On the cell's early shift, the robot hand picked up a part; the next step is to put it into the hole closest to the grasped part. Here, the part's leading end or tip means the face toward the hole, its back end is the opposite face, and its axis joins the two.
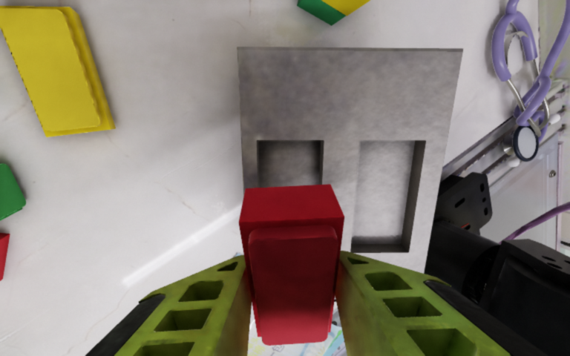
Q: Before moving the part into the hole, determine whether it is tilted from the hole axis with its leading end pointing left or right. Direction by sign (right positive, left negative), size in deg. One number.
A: 0
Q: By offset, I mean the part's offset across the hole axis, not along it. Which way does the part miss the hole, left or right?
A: left
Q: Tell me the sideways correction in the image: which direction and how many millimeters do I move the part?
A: Right, 2 mm
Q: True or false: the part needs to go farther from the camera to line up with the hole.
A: False
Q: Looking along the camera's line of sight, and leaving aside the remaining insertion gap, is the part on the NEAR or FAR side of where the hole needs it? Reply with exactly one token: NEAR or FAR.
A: FAR
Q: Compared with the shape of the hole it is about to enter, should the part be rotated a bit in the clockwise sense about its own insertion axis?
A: Yes
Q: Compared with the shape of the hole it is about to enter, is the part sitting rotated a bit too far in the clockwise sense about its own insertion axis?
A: No
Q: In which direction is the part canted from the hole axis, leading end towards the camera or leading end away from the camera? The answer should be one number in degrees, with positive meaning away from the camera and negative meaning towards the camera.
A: -15
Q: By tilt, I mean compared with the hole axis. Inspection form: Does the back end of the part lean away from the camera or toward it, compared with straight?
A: The back end leans 15° away from the camera.
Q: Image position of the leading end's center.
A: (289, 248)
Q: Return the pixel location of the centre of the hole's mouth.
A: (289, 200)
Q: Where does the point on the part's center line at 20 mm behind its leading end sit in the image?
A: (293, 289)
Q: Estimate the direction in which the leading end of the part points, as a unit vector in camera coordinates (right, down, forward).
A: [-0.05, -0.49, 0.87]
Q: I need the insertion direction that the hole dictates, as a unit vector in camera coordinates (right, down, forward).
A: [-0.02, -0.25, 0.97]
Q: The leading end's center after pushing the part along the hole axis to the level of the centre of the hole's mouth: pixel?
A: (287, 216)
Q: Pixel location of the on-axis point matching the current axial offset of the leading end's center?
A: (292, 227)
